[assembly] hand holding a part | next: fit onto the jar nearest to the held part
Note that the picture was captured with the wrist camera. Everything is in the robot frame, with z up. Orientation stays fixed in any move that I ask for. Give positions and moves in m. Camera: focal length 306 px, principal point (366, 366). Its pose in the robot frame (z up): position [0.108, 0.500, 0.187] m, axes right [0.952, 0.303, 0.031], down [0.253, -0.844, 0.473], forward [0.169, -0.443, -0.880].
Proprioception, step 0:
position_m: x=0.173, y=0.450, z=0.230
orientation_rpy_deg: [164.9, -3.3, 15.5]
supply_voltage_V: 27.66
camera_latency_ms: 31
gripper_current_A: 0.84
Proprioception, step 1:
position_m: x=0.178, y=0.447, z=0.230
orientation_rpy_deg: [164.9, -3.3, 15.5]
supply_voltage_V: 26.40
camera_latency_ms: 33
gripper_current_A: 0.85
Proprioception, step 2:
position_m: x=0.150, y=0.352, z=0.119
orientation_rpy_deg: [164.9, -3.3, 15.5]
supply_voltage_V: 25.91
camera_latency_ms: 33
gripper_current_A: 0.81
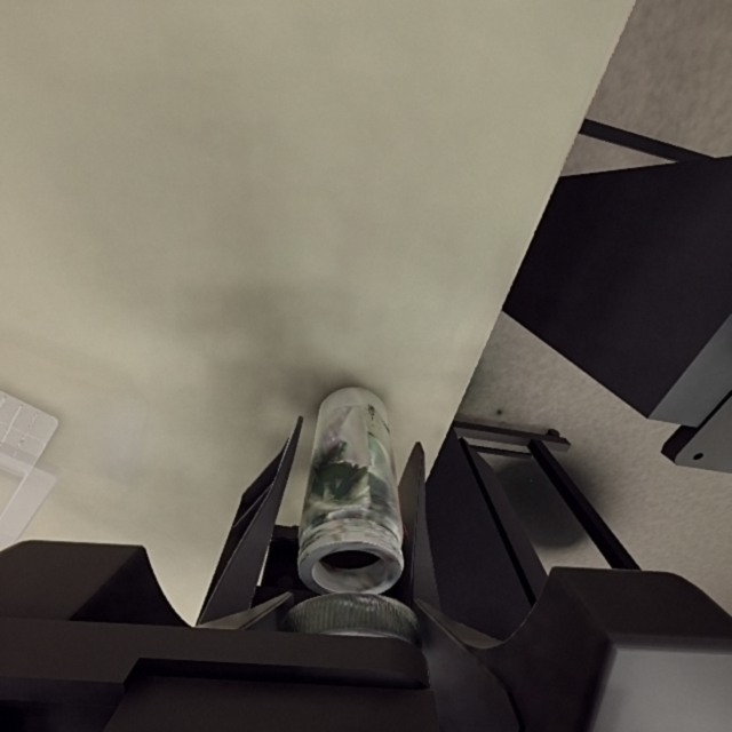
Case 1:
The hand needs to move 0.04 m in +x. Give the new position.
x=0.190, y=0.352, z=0.119
